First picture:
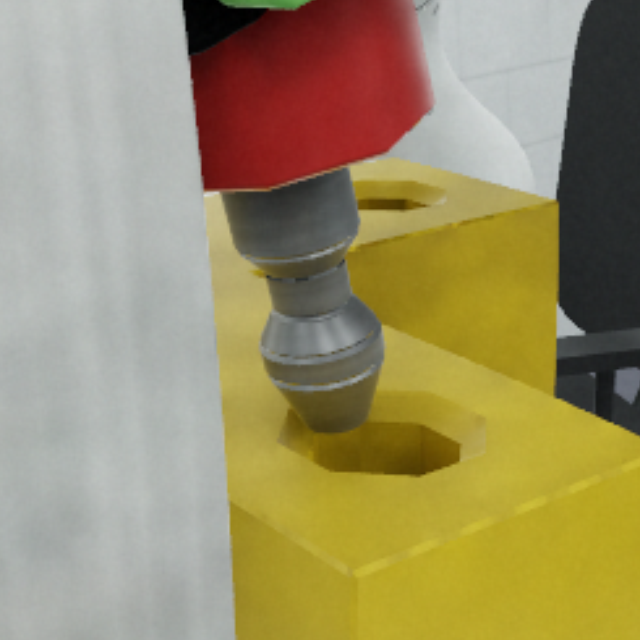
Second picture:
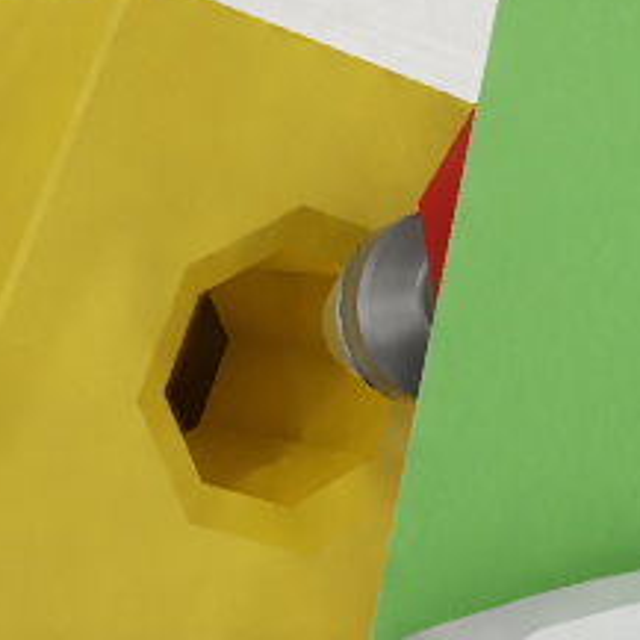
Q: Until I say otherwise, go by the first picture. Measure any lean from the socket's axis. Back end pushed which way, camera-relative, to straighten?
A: Away from the camera.

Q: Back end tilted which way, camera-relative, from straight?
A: Toward the camera.

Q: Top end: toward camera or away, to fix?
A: away

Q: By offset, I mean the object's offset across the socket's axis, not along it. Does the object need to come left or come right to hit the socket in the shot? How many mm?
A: Right, 2.7 mm

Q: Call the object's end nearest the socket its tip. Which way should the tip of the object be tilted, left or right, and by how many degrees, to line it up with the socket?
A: Left, 8.6 degrees

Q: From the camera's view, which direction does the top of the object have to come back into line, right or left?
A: Right

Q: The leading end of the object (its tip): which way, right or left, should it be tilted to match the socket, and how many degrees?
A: Left, 8.6°
